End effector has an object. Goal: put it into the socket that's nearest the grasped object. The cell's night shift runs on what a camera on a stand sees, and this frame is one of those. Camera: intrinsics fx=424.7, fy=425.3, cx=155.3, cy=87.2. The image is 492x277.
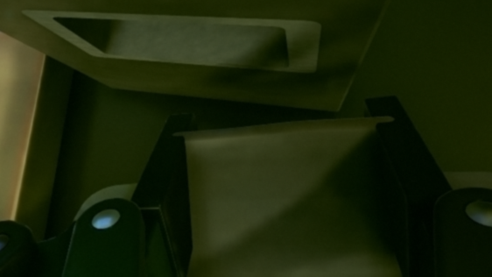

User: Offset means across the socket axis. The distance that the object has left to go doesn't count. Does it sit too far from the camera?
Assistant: Yes.
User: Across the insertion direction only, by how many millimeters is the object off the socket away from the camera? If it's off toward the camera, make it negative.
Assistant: +5 mm
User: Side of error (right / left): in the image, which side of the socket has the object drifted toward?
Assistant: Right
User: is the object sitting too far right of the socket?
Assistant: yes
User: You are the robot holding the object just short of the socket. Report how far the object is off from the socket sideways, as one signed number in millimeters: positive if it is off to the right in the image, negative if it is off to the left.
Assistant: +27 mm
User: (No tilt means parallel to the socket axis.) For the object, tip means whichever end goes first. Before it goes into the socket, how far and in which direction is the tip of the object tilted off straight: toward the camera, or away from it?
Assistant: 2.9° toward the camera
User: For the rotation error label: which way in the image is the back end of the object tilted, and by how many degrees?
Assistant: Right, 11.4°
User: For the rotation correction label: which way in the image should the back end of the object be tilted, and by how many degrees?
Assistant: Left, 11.4°
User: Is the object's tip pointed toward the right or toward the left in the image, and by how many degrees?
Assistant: Toward the left, 11.4°
